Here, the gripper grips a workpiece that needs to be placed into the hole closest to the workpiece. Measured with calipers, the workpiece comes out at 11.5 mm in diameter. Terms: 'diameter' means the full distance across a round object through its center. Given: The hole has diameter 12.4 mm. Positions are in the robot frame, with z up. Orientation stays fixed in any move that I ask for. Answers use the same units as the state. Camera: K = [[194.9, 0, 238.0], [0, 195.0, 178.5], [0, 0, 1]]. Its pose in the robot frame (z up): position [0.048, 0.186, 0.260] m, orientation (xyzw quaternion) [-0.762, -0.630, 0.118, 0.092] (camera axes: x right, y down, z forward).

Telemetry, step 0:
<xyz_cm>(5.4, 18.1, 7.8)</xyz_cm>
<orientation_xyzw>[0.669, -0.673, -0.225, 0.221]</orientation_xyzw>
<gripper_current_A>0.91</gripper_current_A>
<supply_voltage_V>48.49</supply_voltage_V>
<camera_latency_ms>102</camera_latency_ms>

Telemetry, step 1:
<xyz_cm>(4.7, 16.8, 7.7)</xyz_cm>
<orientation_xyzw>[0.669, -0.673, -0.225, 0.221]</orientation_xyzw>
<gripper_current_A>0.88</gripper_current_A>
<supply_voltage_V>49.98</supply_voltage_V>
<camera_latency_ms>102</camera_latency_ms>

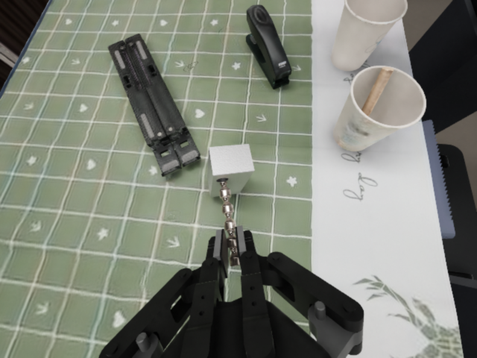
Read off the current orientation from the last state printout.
[0.669, -0.673, -0.225, 0.221]
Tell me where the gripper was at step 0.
(5.4, 18.1, 7.8)
